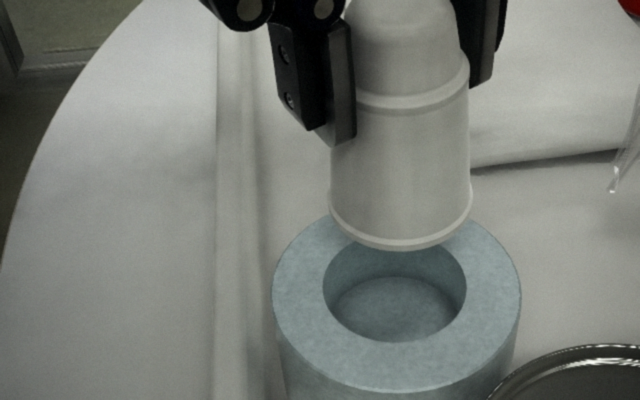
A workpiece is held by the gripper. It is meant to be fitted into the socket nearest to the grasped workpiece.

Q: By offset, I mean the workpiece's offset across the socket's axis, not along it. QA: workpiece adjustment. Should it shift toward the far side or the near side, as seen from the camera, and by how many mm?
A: Near side, 14.1 mm
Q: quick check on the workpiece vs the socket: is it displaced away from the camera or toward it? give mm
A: away from the camera, 14.1 mm
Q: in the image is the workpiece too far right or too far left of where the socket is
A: too far right
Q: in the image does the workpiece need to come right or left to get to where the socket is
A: left
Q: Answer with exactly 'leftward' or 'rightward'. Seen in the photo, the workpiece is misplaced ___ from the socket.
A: rightward
